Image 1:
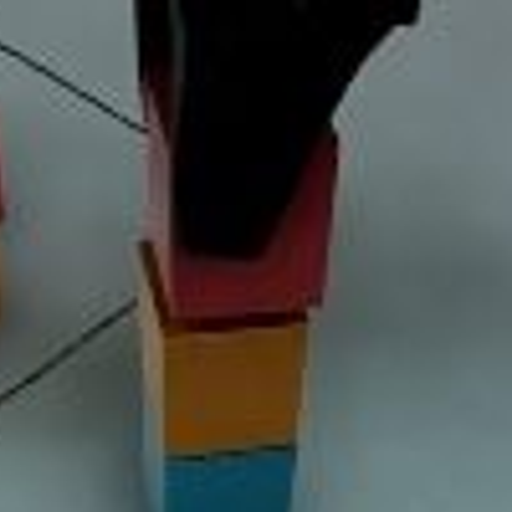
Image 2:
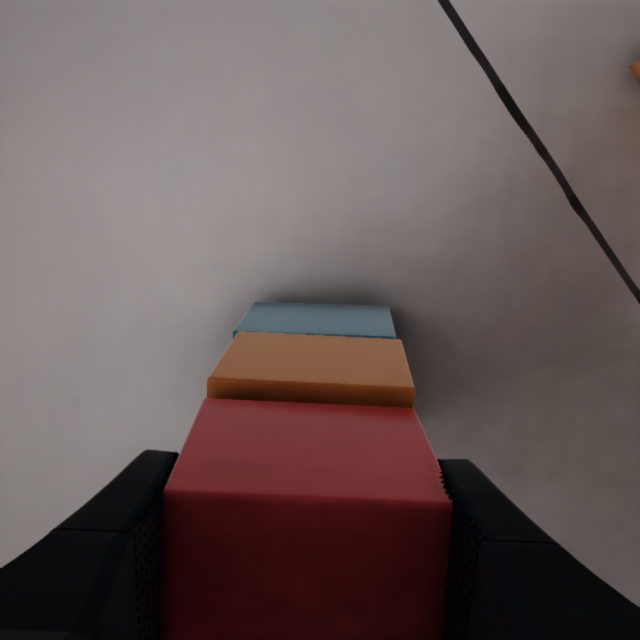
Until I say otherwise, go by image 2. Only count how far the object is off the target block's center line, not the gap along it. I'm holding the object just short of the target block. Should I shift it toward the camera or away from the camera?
I should shift it toward the camera.

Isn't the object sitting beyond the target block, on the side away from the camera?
Yes

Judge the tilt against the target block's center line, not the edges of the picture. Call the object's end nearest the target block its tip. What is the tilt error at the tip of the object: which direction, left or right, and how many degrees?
Left, 4°
